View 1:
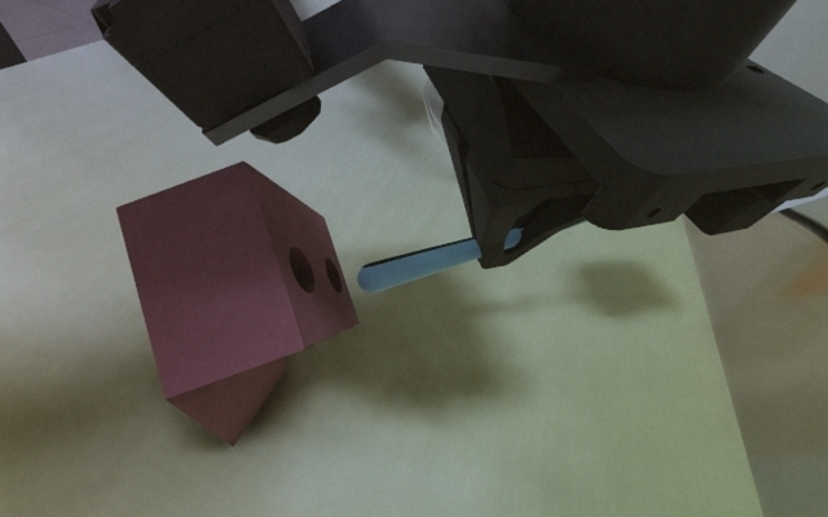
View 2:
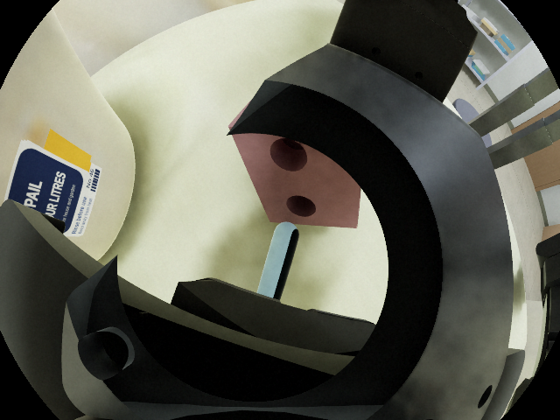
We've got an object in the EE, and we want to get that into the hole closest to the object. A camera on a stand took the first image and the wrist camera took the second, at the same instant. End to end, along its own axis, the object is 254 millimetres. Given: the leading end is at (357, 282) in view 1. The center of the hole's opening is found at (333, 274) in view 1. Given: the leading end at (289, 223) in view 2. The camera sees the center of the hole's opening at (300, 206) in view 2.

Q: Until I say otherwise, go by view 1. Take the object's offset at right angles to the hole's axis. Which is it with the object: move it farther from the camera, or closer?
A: Move it closer to the camera, 5.1 mm.
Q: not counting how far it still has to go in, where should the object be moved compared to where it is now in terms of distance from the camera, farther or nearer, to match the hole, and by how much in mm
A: nearer, 5.1 mm
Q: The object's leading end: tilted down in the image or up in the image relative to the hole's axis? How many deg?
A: up, 5°
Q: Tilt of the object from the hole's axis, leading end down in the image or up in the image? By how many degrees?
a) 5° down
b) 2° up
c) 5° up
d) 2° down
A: c
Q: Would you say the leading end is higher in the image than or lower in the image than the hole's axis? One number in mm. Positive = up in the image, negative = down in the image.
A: -6.5
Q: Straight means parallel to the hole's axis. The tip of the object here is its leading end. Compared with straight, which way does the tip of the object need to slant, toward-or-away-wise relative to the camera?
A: Away from the camera
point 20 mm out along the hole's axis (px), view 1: (378, 258)
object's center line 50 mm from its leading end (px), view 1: (465, 252)
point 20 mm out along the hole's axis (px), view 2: (293, 238)
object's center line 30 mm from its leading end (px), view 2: (273, 275)
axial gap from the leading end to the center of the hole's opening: 7.6 mm
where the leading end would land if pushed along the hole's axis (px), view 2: (292, 212)
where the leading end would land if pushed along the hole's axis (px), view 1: (341, 288)
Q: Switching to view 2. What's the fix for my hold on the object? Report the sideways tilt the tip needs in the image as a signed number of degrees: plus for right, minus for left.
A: -2°
